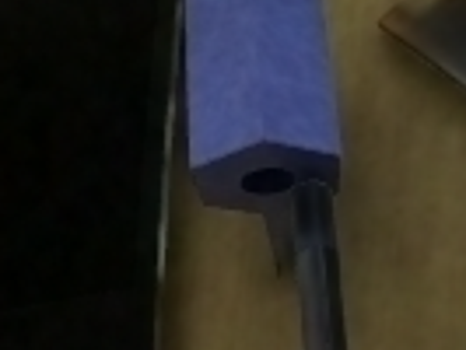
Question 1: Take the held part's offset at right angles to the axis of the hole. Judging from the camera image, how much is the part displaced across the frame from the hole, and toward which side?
9 mm toward the right

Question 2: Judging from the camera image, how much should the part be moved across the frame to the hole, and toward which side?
9 mm toward the left

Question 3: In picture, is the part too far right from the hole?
Yes
